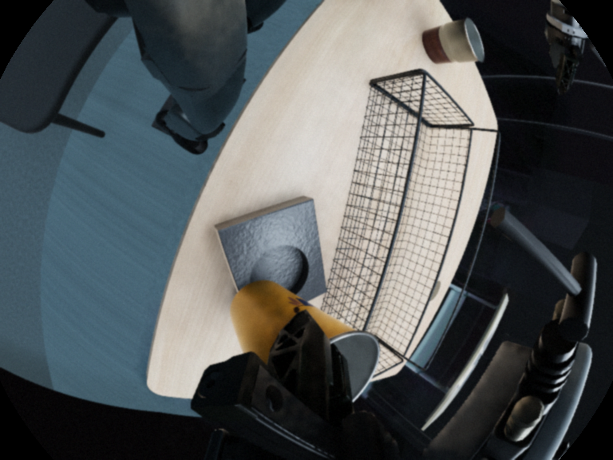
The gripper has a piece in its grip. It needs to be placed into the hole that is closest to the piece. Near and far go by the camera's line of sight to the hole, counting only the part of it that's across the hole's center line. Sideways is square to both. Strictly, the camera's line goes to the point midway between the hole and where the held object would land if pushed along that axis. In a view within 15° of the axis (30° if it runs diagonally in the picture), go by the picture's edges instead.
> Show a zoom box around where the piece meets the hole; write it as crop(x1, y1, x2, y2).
crop(180, 210, 350, 380)
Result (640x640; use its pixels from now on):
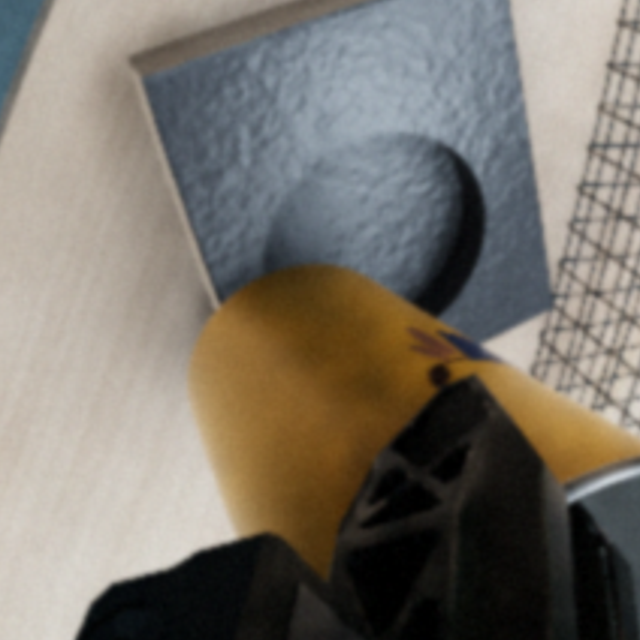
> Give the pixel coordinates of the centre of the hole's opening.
(380, 247)
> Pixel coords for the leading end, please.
(297, 366)
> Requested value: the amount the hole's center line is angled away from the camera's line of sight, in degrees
37 degrees
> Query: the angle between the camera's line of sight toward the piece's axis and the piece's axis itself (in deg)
36 degrees
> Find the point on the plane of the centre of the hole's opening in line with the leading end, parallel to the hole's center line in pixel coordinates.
(292, 359)
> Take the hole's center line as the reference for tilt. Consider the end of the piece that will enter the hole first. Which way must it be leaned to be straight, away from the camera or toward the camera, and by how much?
Toward the camera, 3°
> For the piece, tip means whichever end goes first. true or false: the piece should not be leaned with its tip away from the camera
true
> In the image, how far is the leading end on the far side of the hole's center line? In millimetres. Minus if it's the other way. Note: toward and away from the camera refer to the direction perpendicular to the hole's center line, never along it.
11
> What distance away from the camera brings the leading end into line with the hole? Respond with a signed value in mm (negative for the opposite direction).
-11
